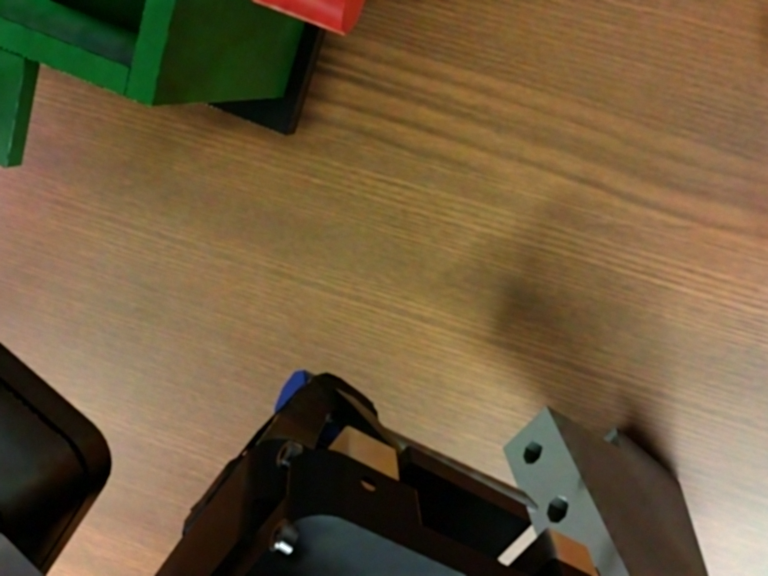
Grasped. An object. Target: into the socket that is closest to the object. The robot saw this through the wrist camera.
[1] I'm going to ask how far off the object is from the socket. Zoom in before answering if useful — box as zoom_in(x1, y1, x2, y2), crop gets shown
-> zoom_in(500, 460, 600, 560)
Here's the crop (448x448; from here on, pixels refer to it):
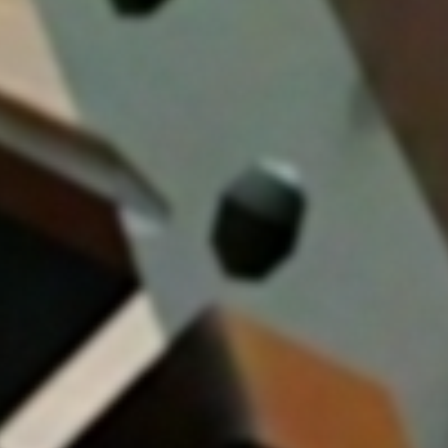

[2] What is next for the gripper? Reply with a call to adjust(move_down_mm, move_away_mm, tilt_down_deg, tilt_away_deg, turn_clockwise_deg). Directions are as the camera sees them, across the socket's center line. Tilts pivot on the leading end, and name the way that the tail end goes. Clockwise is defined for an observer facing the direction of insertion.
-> adjust(-2.9, 4.3, -2, -3, 0)
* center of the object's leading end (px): (161, 218)
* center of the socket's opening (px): (257, 222)
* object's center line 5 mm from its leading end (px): (109, 194)
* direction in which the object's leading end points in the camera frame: [0.81, 0.44, 0.38]
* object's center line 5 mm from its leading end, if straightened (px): (112, 193)
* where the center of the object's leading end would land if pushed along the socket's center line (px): (278, 277)
